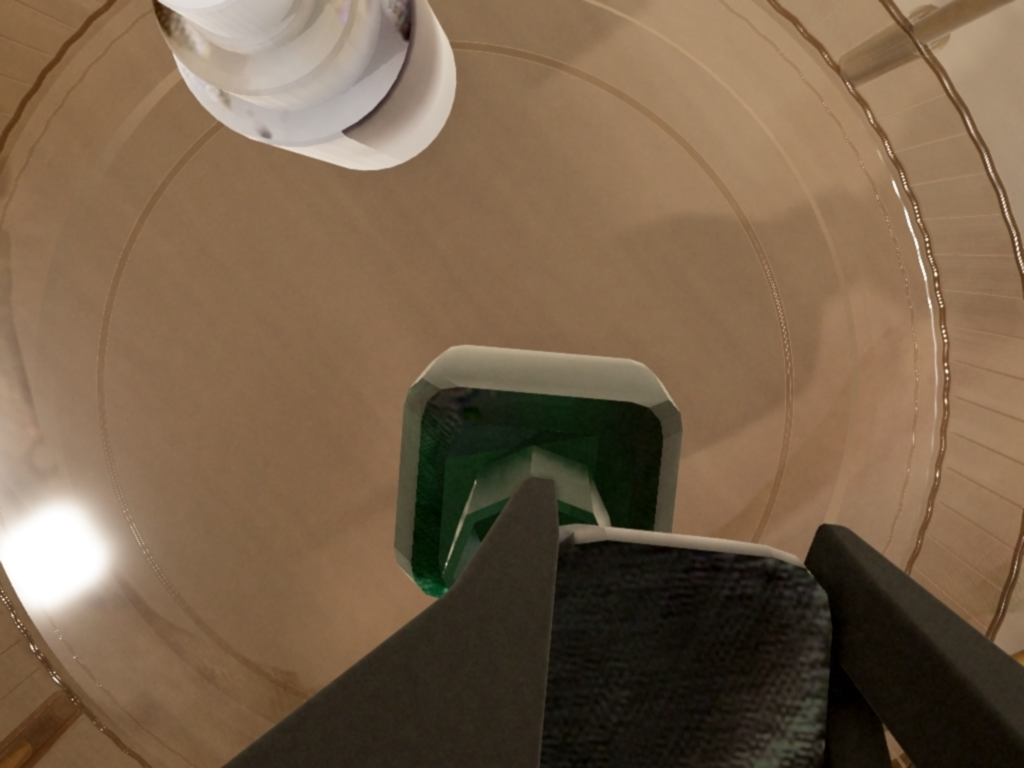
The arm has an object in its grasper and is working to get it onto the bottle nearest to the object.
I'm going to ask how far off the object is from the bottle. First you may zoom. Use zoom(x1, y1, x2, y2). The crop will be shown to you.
zoom(370, 208, 930, 768)
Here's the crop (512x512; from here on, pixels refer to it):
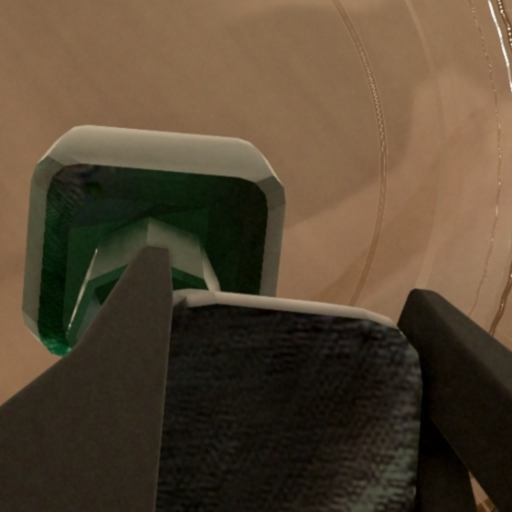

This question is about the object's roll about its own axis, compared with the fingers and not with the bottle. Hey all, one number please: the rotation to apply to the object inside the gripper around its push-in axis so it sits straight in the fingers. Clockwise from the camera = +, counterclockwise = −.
3.1°

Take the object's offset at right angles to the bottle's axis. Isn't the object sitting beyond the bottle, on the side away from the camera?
Yes

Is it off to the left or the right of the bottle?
right

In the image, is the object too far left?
No

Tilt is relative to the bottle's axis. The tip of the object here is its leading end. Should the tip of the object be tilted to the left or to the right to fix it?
The tip should be tilted to the right.

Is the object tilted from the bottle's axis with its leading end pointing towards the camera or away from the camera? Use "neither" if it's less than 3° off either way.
Away

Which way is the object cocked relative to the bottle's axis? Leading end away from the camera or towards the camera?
Away

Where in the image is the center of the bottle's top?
(147,336)

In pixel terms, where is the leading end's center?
(245,402)

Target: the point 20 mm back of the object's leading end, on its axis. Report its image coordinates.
(266,421)

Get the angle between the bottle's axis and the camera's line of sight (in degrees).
18.2

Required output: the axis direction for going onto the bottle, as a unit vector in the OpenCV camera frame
[0.04, -0.14, 0.99]

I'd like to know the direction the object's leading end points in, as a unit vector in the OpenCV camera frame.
[0.00, 0.13, 0.99]

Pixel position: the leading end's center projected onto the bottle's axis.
(145,363)

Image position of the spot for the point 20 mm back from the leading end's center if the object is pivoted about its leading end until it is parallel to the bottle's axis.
(259,468)

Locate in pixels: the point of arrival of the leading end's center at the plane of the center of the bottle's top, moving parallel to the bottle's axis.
(239,371)

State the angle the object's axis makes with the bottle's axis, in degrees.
15.6
